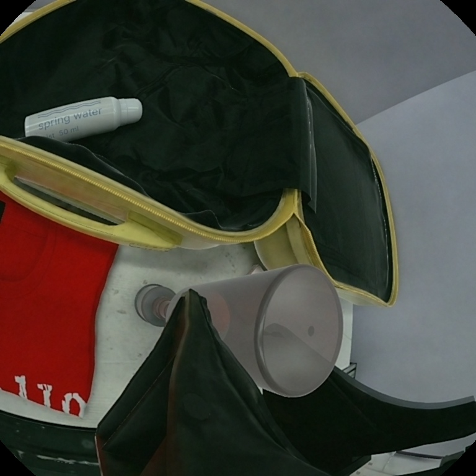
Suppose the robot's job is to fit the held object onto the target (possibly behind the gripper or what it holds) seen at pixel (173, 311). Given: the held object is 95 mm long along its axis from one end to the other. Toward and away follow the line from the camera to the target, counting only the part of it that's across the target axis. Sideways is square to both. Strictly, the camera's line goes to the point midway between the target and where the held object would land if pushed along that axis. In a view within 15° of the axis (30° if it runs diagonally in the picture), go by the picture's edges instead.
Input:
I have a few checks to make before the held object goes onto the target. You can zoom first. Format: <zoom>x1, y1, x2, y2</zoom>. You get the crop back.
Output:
<zoom>150, 250, 270, 370</zoom>
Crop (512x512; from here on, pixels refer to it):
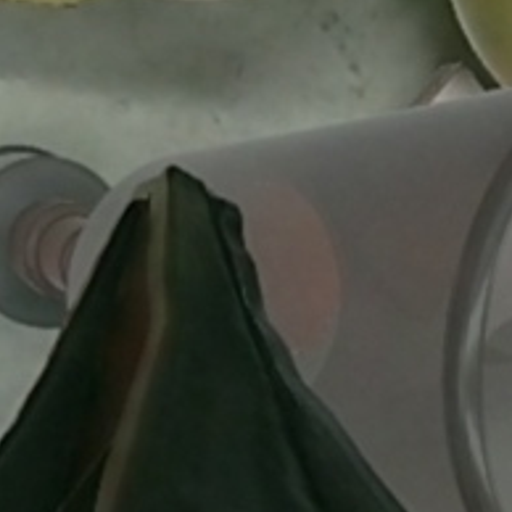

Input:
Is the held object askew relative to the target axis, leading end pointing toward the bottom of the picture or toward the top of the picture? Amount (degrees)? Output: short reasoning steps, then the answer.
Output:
Leading end at (212, 297)
50 mm back along its center line: (383, 322)
If it were straight, that would be at (381, 349)
The difference has a component of 27.0 px toward the top of the picture
At about 8.15 px/mm, that's 27.0 / 8.15 = 3.3 mm
Its rear end leans asin(3.3 / 50) = 4° that way, so its leading end points toward the bottom of the picture
Answer: 4° down

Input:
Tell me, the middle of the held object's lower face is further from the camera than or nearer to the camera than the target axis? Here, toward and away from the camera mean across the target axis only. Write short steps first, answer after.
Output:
Leading end at (212, 297), target at (100, 264)
Gap along the axis ≈ 31.2 mm
Pushed straight on, it lands at (148, 274)
Its miss has a component of 49.3 px further from the camera
Scale that way ≈ 4.86 px/mm
Offset = 49.3 / 4.86 = 10.1 mm
Answer: further
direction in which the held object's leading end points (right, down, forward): [-0.56, 0.26, 0.79]
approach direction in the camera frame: [-0.55, 0.20, 0.81]
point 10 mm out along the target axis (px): (115, 271)
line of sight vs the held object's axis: 24°
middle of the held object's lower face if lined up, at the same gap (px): (155, 286)
